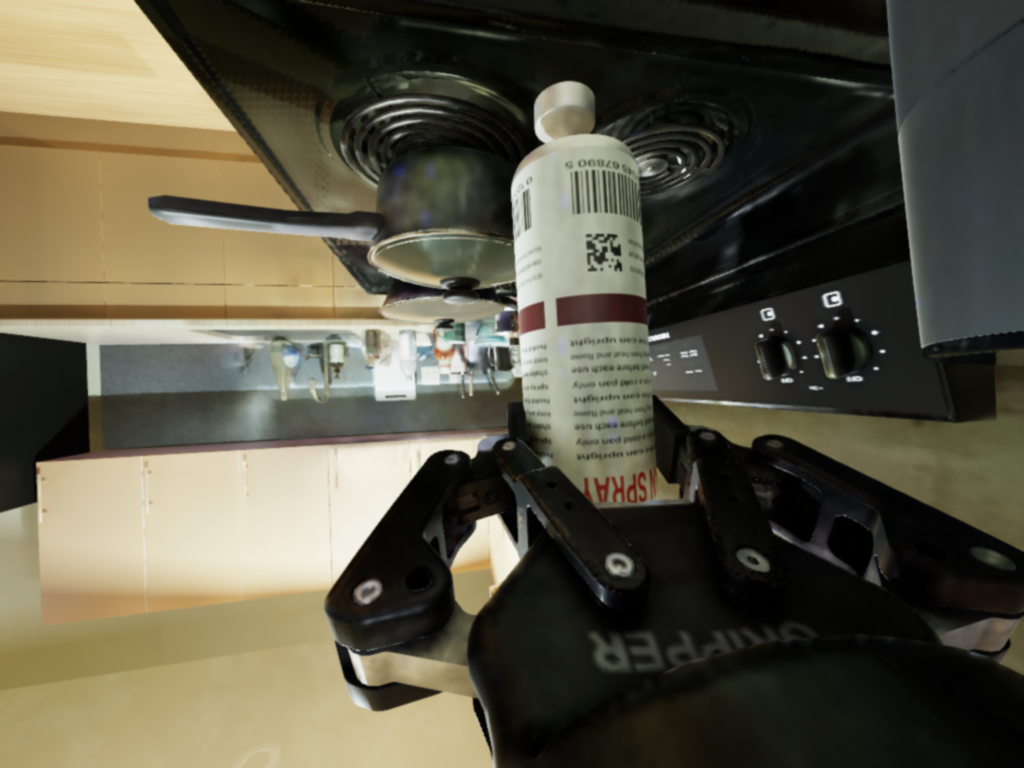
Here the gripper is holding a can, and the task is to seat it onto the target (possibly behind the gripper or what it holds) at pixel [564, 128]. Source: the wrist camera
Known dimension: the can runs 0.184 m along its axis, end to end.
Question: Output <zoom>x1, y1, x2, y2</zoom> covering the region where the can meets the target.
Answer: <zoom>450, 0, 840, 390</zoom>
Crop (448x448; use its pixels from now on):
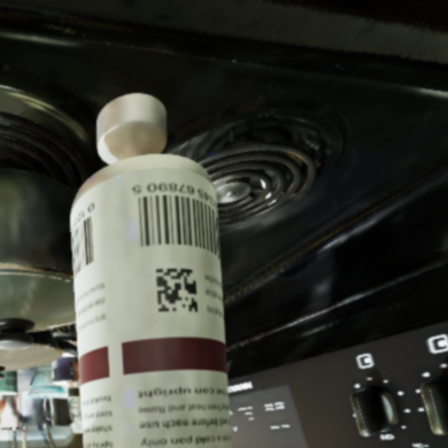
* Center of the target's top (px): [131, 147]
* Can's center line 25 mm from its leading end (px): [144, 265]
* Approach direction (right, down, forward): [-0.03, -1.00, 0.00]
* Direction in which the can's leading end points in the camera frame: [-0.06, -1.00, 0.01]
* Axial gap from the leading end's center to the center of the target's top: 21 mm
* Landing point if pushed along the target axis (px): [138, 142]
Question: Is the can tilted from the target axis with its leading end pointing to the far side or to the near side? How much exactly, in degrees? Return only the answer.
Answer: 0°
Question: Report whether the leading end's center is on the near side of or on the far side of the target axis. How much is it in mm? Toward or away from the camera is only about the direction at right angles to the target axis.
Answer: Near side, 2 mm
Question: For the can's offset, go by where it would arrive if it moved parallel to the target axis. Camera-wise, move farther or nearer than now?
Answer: Farther
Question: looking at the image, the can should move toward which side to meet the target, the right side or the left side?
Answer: the left side
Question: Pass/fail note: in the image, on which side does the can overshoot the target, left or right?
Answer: Right
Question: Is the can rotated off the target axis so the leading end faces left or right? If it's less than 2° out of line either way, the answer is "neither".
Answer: neither
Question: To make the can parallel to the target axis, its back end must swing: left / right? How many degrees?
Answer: Left, 1°
